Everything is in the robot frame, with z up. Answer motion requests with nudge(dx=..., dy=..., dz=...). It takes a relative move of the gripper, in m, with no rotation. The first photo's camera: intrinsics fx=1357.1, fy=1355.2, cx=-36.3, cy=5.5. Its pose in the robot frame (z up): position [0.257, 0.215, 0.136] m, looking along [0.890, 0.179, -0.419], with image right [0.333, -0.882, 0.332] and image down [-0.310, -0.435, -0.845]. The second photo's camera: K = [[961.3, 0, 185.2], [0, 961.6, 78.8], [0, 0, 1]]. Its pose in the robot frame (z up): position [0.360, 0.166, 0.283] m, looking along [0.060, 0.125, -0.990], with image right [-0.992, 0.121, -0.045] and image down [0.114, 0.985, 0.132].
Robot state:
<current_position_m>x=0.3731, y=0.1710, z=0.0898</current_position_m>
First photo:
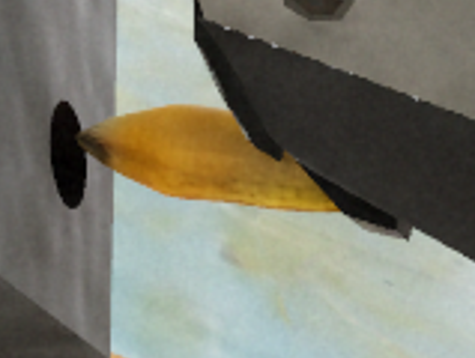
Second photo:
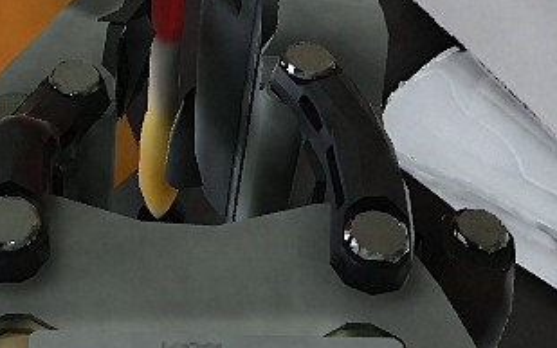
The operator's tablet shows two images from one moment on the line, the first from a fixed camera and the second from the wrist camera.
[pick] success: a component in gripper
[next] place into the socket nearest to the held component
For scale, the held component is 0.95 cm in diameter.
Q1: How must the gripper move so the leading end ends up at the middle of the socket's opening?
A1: nudge(dx=-0.0008, dy=-0.0002, dz=-0.0017)
